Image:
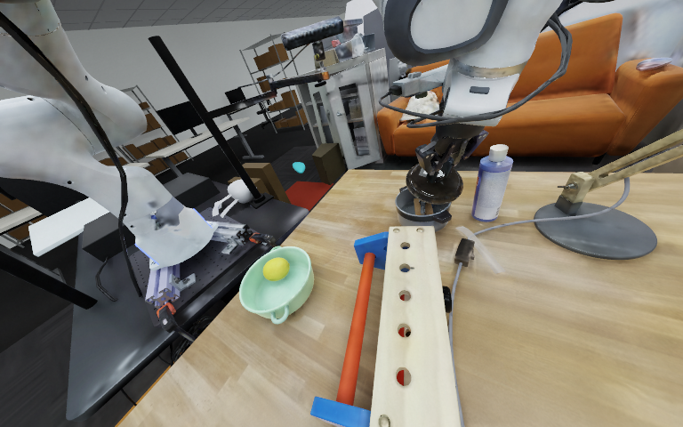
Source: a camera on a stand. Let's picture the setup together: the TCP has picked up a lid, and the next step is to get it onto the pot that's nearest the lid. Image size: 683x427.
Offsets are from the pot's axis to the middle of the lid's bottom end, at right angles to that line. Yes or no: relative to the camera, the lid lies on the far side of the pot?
Yes

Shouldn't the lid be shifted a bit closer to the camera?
Yes

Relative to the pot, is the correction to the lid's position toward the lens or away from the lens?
Toward the lens

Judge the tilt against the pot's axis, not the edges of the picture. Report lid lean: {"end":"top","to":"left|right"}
{"end":"top","to":"right"}

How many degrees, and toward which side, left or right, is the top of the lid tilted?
14.5 degrees, right

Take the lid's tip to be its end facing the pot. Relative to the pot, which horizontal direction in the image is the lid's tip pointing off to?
Left

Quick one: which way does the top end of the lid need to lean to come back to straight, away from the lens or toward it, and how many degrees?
Away from the lens, 18.7°

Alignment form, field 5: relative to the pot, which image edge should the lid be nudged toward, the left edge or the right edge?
Left edge

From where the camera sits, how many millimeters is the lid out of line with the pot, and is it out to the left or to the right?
24.0 mm, to the right

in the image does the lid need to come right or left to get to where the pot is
left
